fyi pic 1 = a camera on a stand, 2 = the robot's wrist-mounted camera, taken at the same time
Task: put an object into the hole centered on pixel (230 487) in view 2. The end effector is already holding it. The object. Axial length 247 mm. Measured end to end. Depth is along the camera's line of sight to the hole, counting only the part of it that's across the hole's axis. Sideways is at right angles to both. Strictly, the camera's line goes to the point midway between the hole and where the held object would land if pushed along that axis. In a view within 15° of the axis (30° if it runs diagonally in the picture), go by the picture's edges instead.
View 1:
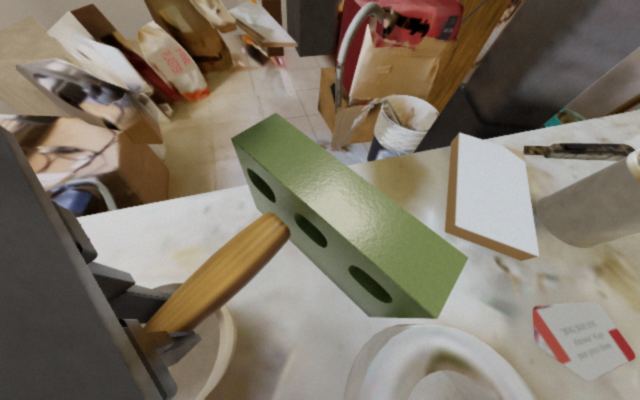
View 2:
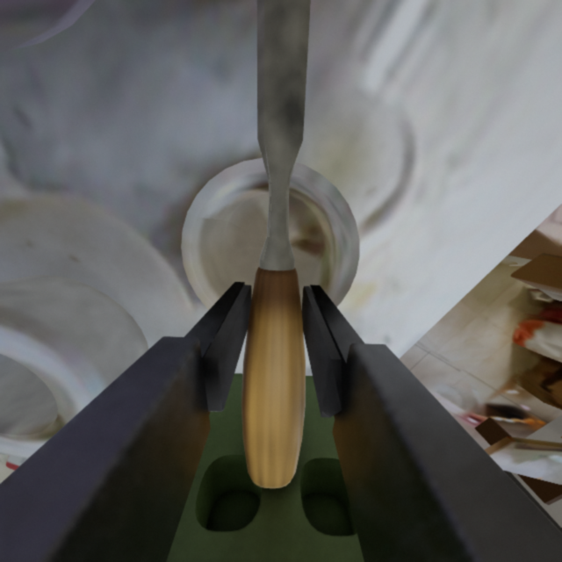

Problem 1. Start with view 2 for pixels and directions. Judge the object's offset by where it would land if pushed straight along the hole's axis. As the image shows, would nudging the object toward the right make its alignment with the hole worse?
Yes
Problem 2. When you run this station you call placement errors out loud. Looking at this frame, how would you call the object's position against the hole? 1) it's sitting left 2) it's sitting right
2
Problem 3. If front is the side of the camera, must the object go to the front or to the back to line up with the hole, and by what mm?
To the front, 0.8 mm.
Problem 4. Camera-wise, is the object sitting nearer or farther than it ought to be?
farther
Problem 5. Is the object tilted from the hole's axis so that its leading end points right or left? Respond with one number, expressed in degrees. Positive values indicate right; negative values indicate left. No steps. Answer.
-1
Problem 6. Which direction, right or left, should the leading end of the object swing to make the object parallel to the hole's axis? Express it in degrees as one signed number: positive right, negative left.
1
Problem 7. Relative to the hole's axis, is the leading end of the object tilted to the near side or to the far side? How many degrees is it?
4° to the near side
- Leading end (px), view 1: (281, 222)
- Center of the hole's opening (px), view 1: (310, 230)
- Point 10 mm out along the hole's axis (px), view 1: (299, 240)
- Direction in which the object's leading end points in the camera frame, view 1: [0.68, -0.65, 0.35]
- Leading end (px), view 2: (272, 464)
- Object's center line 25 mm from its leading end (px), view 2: (272, 428)
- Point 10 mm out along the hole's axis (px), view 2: (229, 476)
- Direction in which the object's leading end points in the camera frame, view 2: [-0.03, 0.97, 0.25]
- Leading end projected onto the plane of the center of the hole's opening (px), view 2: (271, 474)
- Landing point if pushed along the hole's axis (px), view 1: (289, 215)
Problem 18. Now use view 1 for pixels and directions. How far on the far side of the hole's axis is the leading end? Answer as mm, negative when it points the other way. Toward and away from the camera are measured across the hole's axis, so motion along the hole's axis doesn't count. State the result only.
11.0
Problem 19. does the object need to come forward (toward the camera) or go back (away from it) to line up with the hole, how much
forward, 11.0 mm
